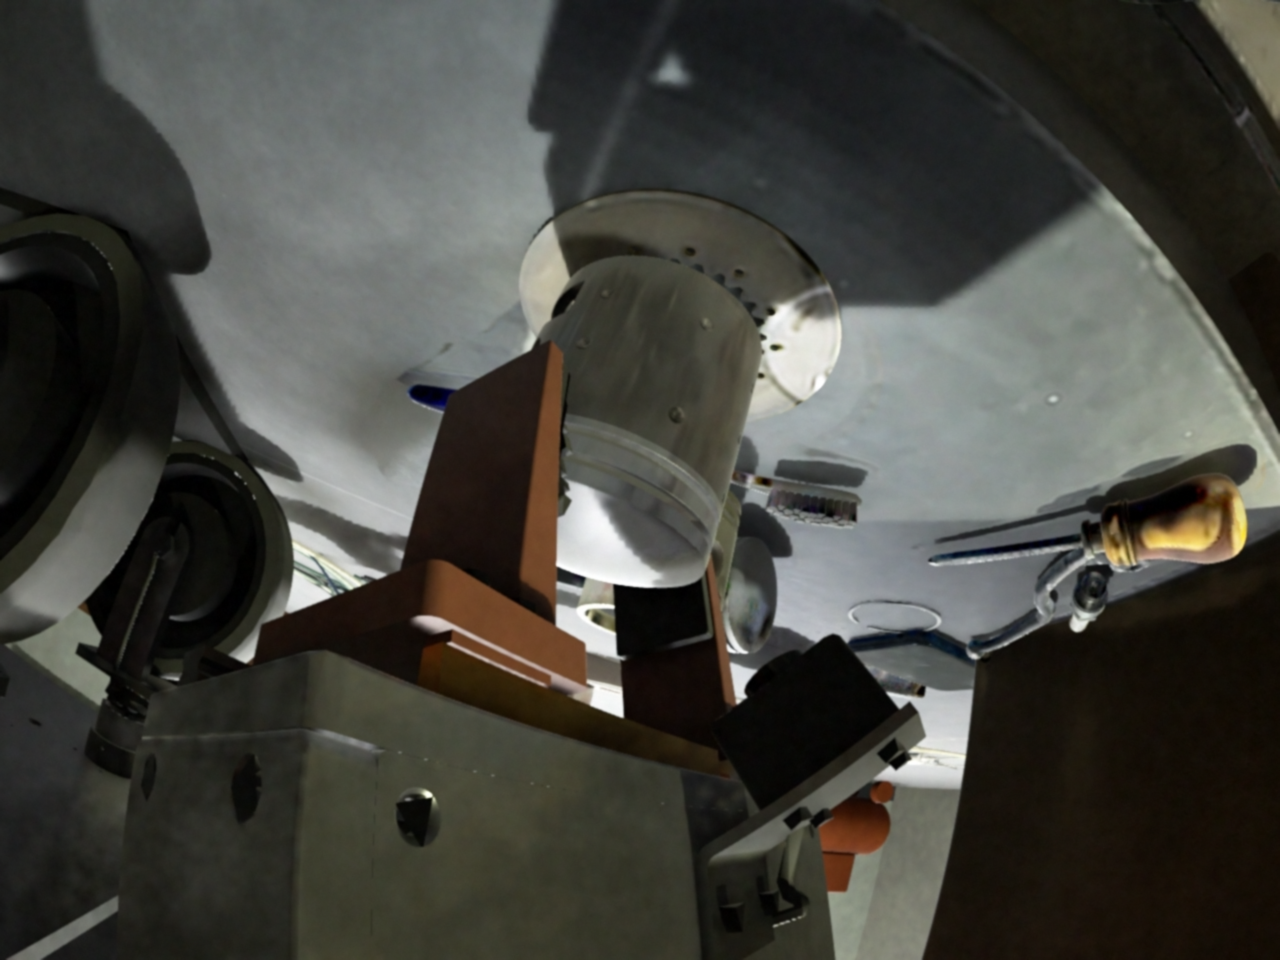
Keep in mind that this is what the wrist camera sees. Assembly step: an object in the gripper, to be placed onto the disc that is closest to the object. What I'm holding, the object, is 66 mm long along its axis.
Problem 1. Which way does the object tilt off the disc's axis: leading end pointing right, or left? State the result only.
right
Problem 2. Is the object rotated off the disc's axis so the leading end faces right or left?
right
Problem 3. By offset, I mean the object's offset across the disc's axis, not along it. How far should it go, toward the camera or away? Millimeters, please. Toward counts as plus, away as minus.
-9.0 mm
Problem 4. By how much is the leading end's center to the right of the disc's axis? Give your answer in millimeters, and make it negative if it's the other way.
-3.8
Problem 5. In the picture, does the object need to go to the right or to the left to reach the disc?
It needs to go to the right.
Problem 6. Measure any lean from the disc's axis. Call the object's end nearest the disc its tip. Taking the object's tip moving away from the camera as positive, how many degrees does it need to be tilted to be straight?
2°
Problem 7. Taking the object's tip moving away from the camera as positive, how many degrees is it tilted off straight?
-2°
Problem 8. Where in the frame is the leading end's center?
(658, 336)
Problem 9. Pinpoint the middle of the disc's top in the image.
(674, 329)
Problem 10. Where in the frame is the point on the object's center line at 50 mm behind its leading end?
(596, 497)
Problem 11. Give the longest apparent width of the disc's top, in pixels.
329 px
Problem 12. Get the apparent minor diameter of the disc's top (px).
223 px
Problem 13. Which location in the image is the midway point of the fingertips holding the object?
(593, 468)
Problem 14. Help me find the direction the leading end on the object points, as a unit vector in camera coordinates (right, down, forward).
[0.30, -0.85, 0.42]
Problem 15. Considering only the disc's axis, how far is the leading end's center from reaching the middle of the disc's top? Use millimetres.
12.2 mm
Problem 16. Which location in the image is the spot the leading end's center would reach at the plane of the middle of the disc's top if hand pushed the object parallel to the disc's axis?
(667, 305)
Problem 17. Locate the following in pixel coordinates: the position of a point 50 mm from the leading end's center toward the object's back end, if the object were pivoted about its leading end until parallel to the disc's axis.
(608, 498)
